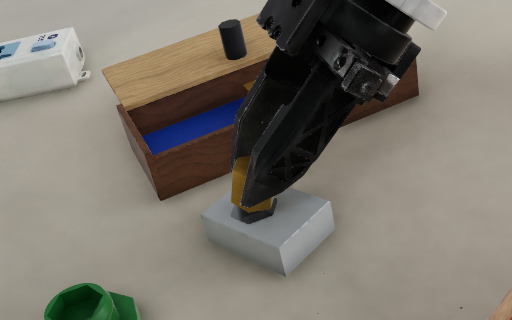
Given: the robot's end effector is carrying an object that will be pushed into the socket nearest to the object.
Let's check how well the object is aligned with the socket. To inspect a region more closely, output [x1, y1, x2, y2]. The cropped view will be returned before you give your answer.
[210, 140, 310, 240]
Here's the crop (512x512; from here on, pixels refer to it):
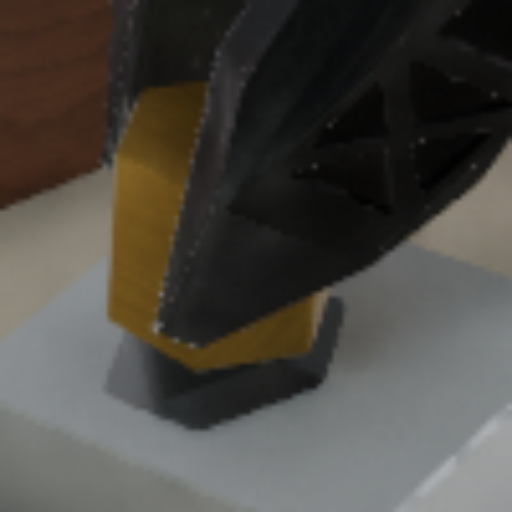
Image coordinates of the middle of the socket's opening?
[225, 347]
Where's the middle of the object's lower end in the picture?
[218, 307]
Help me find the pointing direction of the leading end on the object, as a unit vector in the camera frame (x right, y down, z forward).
[-0.06, 0.84, 0.54]
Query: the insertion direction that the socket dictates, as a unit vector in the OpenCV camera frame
[0.20, 0.82, 0.54]
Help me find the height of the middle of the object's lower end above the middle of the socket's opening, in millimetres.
4.8
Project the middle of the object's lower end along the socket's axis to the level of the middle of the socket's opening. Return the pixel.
[228, 346]
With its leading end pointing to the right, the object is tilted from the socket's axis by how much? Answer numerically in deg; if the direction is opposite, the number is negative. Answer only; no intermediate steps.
-15
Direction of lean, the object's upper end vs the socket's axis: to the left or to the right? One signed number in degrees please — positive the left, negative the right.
-15
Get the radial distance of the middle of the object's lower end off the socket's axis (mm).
0.3
